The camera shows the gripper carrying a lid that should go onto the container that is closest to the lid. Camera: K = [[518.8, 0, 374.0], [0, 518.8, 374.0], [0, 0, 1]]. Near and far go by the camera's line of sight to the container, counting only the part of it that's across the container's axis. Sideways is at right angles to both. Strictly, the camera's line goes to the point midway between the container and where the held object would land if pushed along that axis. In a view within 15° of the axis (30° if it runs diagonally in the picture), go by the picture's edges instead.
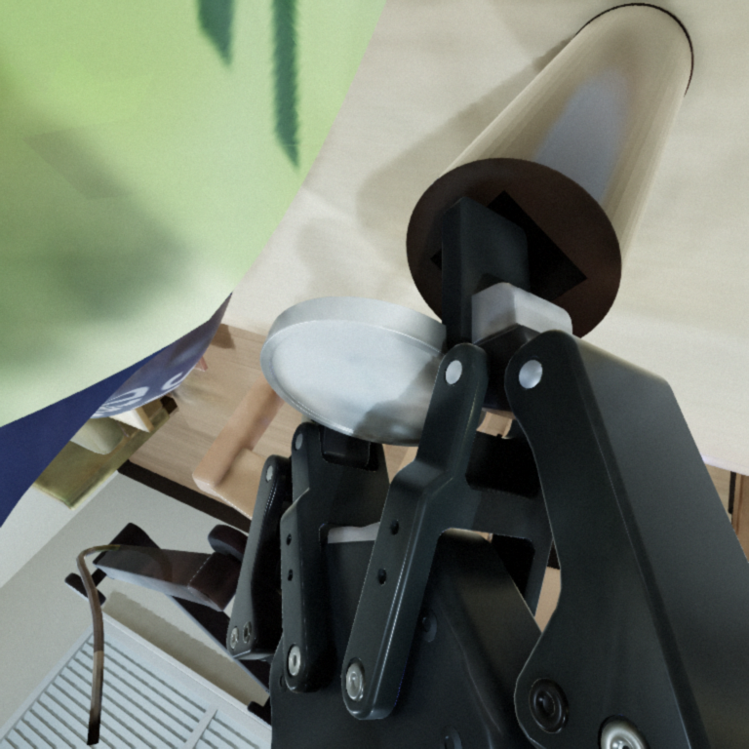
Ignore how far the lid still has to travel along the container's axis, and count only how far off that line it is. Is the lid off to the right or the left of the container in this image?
The left
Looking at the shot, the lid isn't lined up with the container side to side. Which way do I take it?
Right
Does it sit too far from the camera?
Yes.
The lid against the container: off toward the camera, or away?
away
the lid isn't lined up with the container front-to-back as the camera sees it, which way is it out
back, away from the camera
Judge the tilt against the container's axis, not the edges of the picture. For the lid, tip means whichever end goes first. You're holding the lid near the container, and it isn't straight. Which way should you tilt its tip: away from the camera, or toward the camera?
away
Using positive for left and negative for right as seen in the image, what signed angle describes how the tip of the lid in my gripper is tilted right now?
17°
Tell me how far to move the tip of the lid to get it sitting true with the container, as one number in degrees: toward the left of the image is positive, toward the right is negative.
-17°
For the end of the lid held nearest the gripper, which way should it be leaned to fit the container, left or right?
left
